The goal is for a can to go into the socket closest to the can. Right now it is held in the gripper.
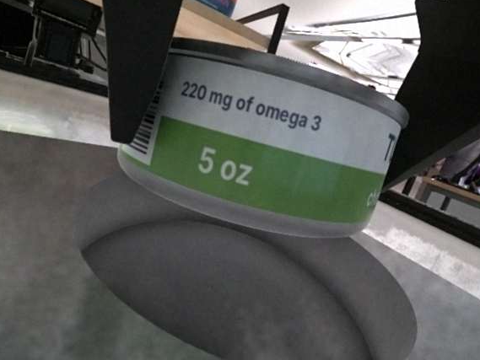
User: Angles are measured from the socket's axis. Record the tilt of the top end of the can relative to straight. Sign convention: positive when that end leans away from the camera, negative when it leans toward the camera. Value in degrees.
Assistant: 3°

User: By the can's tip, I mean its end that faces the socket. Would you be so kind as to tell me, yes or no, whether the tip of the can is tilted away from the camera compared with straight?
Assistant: No

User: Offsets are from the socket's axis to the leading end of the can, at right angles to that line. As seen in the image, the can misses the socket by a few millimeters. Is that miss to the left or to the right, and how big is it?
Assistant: To the left, 6.2 mm

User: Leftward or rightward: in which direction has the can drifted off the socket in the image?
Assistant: Leftward

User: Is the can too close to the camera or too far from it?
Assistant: Too far

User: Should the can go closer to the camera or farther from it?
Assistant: Closer

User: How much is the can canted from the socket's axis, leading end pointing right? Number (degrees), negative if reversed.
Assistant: 4

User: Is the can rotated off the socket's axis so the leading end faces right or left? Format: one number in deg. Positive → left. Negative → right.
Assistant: -4

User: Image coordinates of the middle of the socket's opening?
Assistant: (249, 228)

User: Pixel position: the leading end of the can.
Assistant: (242, 188)

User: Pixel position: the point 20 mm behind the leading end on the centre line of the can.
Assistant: (257, 132)

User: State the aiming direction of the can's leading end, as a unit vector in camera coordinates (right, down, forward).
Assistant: [-0.26, 0.96, 0.10]

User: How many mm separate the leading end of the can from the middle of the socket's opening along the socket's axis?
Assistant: 4.6 mm

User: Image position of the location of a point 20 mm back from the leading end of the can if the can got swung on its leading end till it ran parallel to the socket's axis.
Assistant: (261, 134)

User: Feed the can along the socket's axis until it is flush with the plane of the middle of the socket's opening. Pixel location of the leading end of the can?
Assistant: (238, 200)
